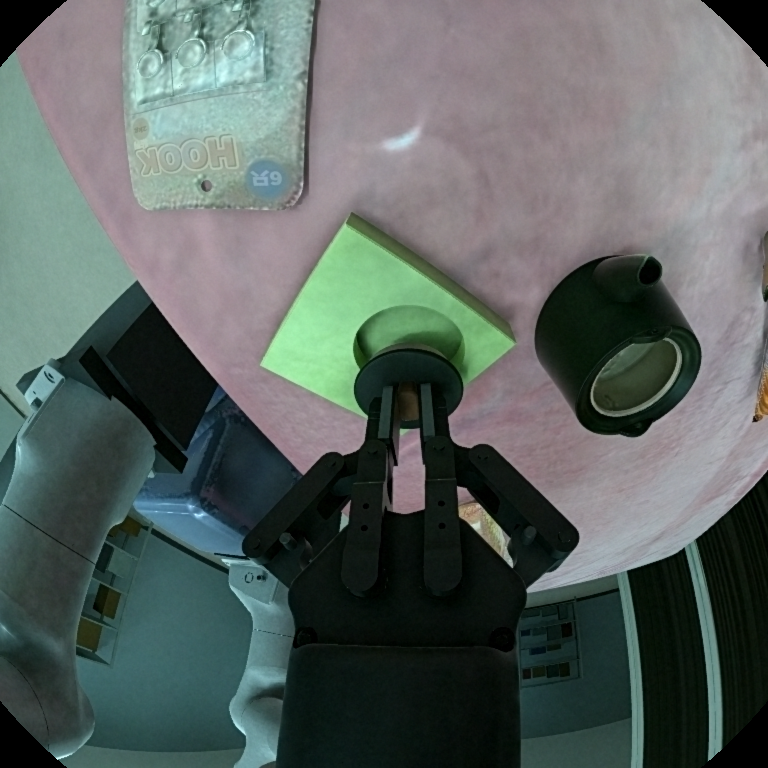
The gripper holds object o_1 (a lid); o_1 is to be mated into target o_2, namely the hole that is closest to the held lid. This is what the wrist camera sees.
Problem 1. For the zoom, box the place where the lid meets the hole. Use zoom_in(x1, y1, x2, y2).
zoom_in(300, 240, 540, 480)
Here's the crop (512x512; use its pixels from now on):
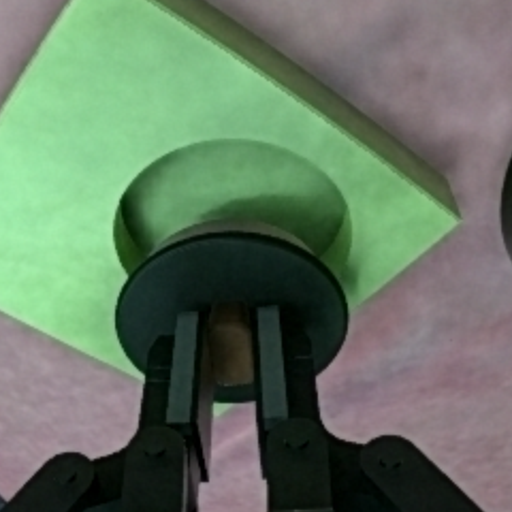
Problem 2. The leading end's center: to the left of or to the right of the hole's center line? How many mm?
0.1 mm left
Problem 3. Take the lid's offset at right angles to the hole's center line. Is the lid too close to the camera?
No.
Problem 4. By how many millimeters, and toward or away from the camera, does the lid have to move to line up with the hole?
16.4 mm toward the camera.
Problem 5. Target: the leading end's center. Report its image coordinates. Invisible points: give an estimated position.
(231, 293)
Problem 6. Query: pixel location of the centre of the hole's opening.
(232, 241)
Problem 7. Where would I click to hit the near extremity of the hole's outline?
(233, 138)
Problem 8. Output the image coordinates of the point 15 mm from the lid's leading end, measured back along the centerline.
(232, 333)
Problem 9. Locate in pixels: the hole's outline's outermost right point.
(351, 243)
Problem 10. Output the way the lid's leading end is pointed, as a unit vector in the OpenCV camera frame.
[0.04, -0.68, 0.73]
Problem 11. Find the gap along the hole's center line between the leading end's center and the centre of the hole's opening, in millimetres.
2.6
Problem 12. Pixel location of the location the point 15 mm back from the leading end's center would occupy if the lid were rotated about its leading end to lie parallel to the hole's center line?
(230, 334)
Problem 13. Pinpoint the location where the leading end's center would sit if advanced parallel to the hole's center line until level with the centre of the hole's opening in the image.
(231, 287)
